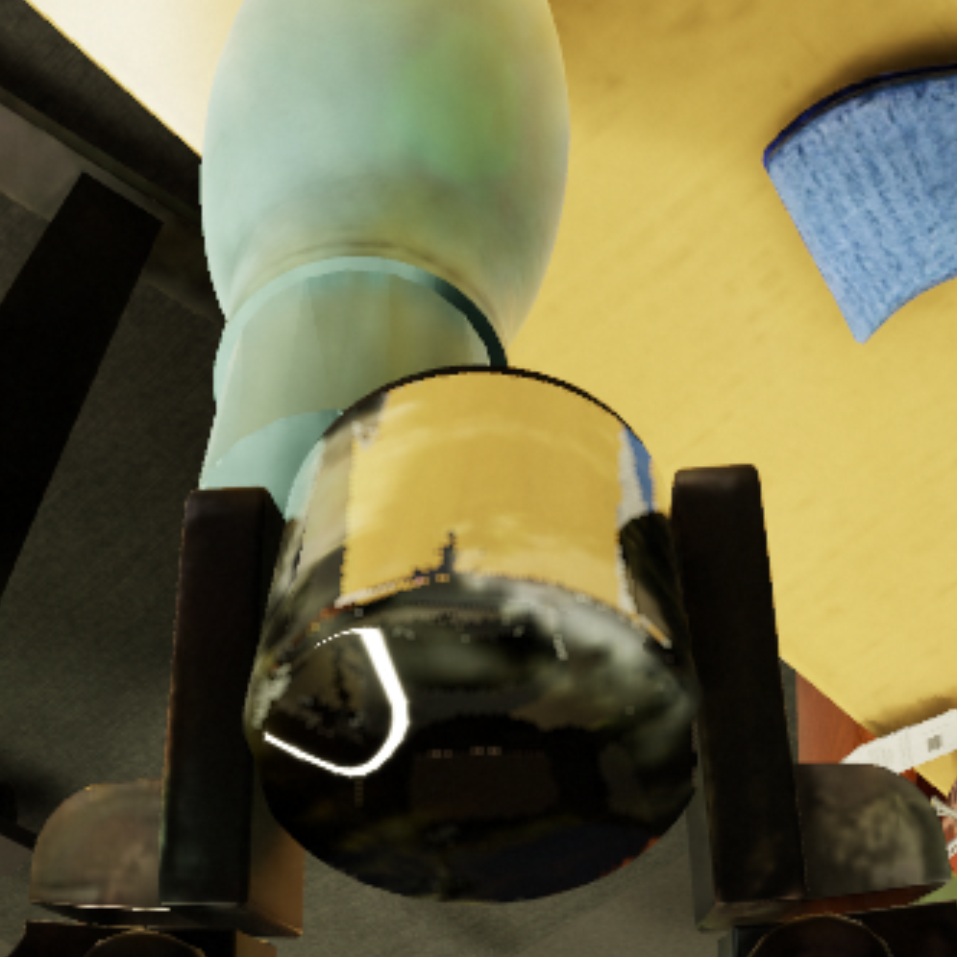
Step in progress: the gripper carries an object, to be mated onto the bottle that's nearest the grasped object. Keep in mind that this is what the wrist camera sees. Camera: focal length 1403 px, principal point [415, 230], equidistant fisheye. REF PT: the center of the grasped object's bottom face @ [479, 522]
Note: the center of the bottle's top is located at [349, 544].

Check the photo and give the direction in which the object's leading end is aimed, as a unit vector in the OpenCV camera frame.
[0.04, -0.42, 0.91]
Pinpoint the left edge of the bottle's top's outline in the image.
[190, 537]
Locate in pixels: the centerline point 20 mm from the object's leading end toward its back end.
[480, 660]
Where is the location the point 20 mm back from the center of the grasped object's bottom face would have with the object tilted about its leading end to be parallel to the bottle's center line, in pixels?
[484, 656]
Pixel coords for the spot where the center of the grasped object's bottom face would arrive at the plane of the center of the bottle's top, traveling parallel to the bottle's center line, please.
[478, 508]
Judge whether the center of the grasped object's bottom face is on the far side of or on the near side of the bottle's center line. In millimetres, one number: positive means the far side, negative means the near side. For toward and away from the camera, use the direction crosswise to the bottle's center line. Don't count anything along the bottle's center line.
-5.0
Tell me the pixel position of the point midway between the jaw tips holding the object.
[479, 511]
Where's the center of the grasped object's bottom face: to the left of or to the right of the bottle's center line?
right
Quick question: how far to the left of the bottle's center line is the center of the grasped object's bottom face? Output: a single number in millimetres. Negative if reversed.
-12.9
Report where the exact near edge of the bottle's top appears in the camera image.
[349, 408]
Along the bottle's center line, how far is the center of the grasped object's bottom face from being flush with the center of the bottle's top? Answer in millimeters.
2.5 mm
